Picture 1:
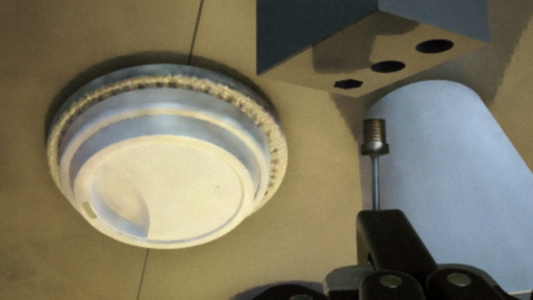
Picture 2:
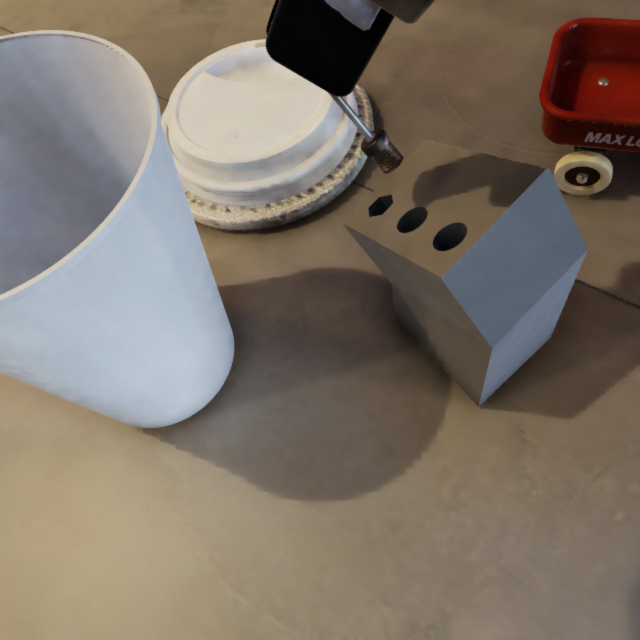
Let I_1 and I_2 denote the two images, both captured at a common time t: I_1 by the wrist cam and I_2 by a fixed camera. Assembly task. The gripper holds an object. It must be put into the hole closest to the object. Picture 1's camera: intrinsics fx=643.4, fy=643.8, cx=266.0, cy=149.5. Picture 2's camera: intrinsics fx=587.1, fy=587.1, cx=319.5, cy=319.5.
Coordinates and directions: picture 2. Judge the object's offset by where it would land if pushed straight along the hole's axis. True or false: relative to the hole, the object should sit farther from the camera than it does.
False
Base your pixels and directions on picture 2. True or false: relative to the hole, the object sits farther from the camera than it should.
True
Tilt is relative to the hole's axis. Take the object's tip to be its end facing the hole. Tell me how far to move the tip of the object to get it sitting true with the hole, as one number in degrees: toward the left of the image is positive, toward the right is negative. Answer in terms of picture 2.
4°
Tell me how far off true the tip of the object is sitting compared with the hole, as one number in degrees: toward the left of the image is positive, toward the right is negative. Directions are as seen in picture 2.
-4°
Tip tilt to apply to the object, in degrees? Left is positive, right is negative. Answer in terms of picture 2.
+4°
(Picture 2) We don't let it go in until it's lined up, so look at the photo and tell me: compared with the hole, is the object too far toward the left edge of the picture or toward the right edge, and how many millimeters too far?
Toward the right edge, 4 mm
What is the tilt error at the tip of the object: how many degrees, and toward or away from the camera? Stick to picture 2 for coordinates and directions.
4° toward the camera
